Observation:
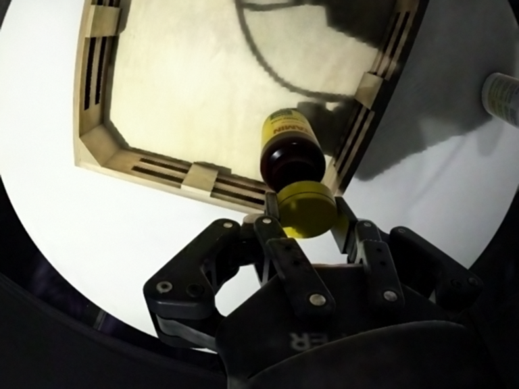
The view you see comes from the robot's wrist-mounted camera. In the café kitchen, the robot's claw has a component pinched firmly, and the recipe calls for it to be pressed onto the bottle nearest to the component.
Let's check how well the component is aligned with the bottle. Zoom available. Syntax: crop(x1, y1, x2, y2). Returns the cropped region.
crop(260, 140, 370, 250)
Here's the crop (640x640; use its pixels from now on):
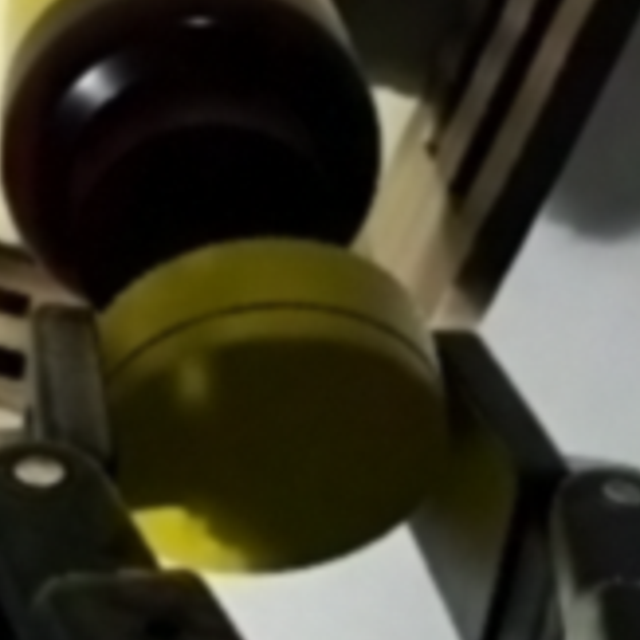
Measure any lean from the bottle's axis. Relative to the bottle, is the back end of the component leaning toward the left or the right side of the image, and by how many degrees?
Toward the left side, 3 degrees
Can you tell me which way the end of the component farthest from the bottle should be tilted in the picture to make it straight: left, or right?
Right
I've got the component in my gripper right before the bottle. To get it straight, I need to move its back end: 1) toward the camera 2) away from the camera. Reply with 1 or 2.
1
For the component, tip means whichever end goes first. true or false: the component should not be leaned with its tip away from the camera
false
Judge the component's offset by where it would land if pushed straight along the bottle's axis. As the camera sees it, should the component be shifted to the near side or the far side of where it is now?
the near side
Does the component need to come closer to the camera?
Yes.
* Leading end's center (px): [257, 371]
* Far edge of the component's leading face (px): [278, 484]
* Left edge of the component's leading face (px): [83, 399]
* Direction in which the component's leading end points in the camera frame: [0.03, -0.69, 0.73]
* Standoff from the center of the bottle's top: 16.5 mm
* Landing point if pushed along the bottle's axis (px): [241, 294]
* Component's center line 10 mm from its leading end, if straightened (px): [268, 424]
